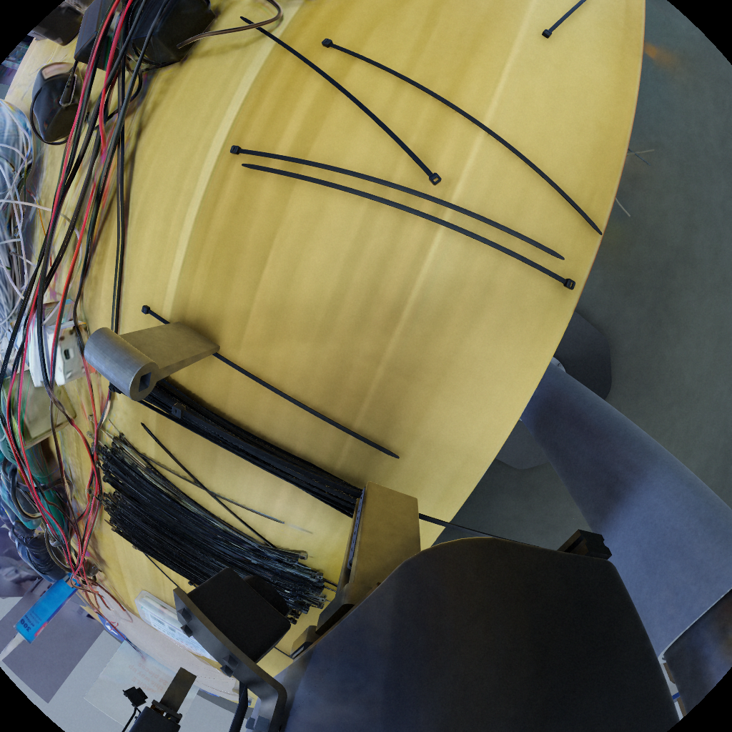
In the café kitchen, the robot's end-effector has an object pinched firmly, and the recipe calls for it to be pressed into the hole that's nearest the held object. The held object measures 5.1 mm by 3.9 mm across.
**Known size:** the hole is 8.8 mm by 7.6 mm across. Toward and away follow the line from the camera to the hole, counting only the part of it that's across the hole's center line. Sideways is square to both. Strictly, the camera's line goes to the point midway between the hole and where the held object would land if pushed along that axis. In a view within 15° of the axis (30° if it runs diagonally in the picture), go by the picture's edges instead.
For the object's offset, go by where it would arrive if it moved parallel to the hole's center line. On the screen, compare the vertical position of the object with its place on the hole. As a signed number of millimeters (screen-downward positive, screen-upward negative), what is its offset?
+1.8 mm

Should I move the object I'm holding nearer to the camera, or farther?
I should move it nearer.

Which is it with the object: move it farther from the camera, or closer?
Move it closer to the camera, 5.3 mm.

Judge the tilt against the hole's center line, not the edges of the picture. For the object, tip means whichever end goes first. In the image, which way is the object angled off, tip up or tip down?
Tip down

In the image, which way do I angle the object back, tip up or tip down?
Tip up

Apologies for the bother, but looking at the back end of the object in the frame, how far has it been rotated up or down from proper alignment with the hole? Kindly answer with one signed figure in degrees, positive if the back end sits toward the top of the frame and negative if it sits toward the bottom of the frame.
+5°
